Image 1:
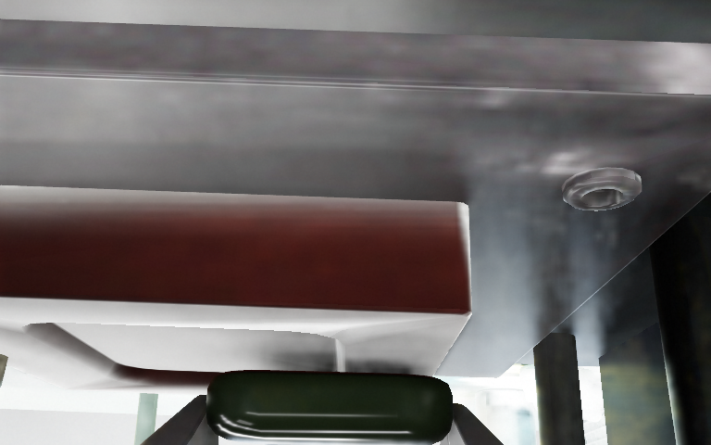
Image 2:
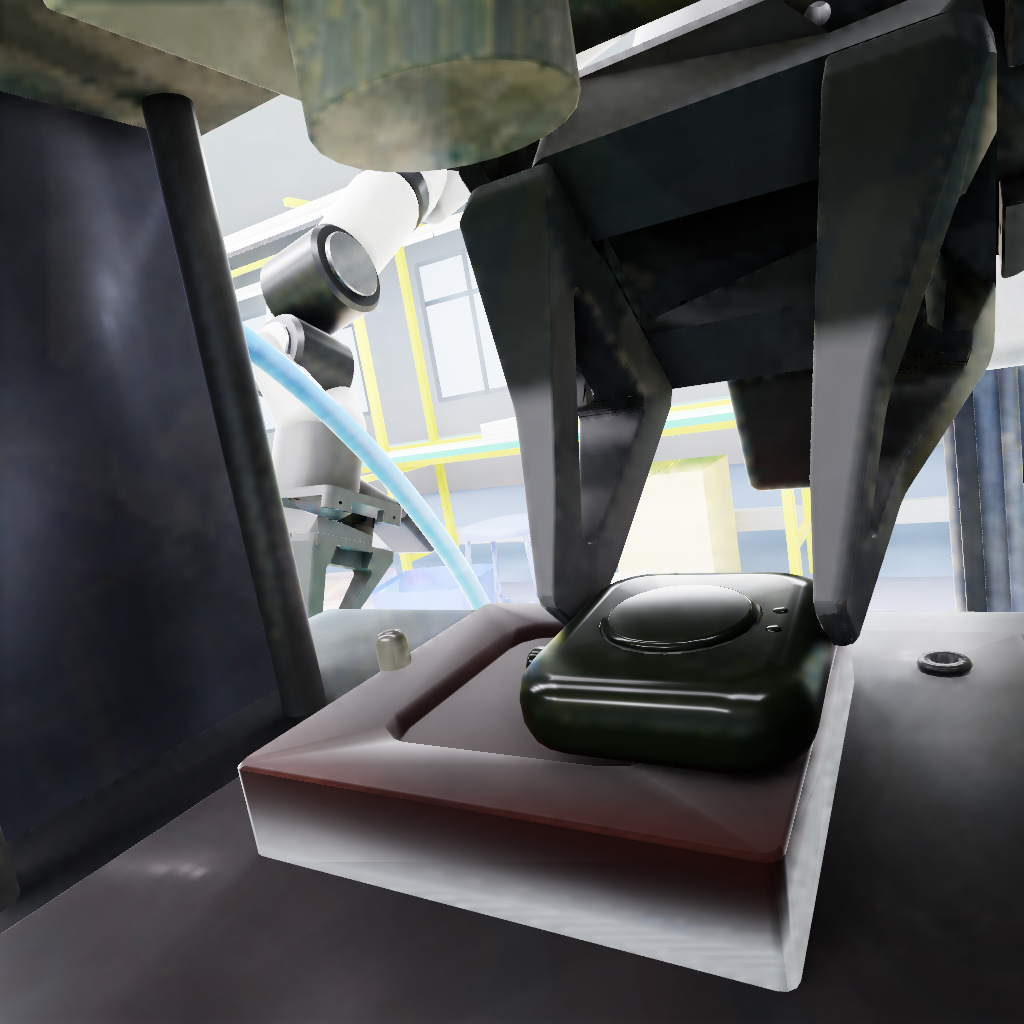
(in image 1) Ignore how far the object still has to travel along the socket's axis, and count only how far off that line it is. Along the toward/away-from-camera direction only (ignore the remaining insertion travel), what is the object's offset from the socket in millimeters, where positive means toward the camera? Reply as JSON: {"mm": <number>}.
{"mm": -1.6}

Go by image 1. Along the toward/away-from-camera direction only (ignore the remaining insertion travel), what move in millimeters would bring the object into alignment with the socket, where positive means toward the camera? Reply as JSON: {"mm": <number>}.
{"mm": 1.6}

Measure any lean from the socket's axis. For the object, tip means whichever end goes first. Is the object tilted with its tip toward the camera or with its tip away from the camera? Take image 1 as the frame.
It's tilted 4° with its tip toward the camera.

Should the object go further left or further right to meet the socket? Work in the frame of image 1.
left

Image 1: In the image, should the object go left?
Yes

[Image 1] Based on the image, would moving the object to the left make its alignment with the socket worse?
No
